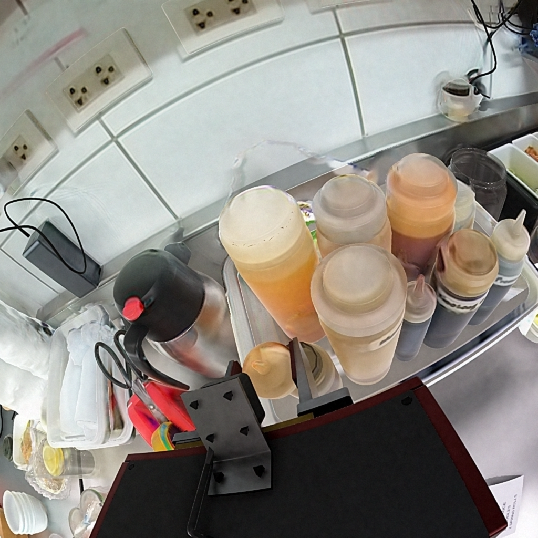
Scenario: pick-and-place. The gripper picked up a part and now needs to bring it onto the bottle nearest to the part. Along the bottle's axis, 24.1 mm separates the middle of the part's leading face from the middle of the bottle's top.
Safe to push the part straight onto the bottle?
Not yet. Swing the part's back end 6° toward the top of the picture, pivoting on its leading end. Move the part 11 mm to the right and 13 mm toward the top of the picture. Then guide it straight on.
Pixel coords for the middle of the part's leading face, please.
[274, 371]
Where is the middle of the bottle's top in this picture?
[296, 361]
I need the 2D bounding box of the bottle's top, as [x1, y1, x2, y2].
[275, 341, 317, 382]
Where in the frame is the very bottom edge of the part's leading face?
[275, 399]
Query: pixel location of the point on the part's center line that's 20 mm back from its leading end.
[265, 368]
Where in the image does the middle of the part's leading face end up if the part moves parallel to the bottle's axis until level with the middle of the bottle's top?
[283, 378]
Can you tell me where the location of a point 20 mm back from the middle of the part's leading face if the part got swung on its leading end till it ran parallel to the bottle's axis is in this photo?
[265, 365]
